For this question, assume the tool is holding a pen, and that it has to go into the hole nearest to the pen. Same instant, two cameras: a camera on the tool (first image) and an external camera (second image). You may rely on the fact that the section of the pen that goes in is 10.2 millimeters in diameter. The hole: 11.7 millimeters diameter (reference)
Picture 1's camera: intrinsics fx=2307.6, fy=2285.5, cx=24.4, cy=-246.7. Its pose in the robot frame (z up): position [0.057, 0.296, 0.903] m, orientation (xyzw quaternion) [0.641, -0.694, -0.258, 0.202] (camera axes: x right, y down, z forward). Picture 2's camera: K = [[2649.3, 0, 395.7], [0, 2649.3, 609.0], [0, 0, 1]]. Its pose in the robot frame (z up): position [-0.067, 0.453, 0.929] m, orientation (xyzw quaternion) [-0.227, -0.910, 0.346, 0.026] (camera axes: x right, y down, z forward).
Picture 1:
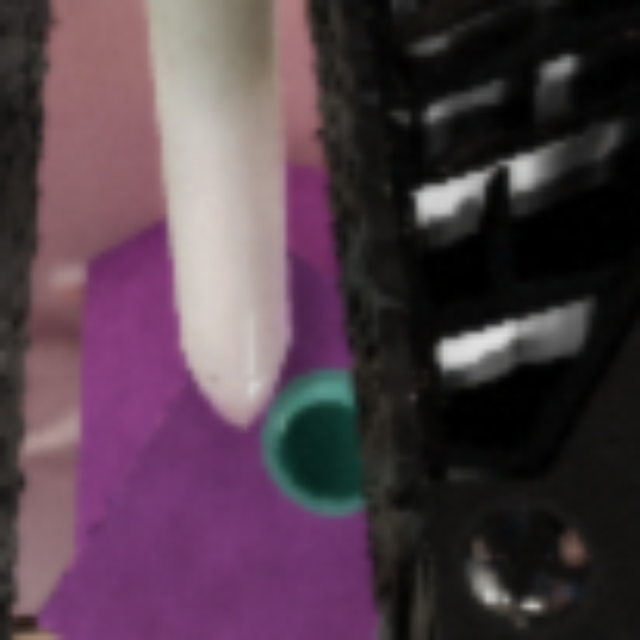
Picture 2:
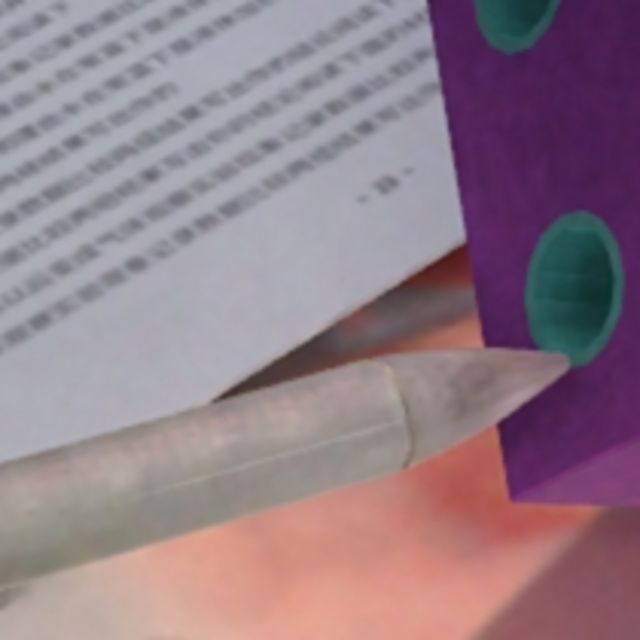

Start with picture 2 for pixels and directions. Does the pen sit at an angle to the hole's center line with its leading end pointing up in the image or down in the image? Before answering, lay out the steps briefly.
Leading end at (565, 361)
30 mm back along its center line: (253, 452)
If it were straight, that would be at (278, 342)
The difference has a component of 114.4 px down in the image
At about 12.05 px/mm, that's 114.4 / 12.05 = 9.5 mm
Its back end leans asin(9.5 / 30) = 18° that way, so its leading end points up in the image
So: up

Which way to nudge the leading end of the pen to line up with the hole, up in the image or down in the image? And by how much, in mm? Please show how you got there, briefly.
Leading end at (565, 361), hole at (573, 289)
Gap along the axis ≈ 5.4 mm
Pushed straight in, it lands at (612, 364)
Its miss has a component of 72.0 px down in the image
Scale that way ≈ 11.14 px/mm
Offset = 72.0 / 11.14 = 6.5 mm
So: 6.5 mm up

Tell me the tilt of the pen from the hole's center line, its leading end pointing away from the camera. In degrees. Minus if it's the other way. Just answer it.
-13

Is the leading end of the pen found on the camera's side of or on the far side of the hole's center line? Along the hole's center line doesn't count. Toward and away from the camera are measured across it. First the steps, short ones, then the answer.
Leading end at (565, 361), hole at (573, 289)
Gap along the axis ≈ 5.4 mm
Pushed straight in, it lands at (612, 364)
Its miss has a component of 46.0 px towards the camera
Scale that way ≈ 6.97 px/mm
Offset = 46.0 / 6.97 = 6.6 mm
So: camera's side
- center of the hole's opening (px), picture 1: (332, 441)
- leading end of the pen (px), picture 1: (240, 421)
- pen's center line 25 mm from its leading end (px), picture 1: (231, 295)
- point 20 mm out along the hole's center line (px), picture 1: (336, 427)
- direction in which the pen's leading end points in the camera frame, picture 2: [0.90, -0.29, 0.33]
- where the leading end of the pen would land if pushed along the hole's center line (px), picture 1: (241, 424)
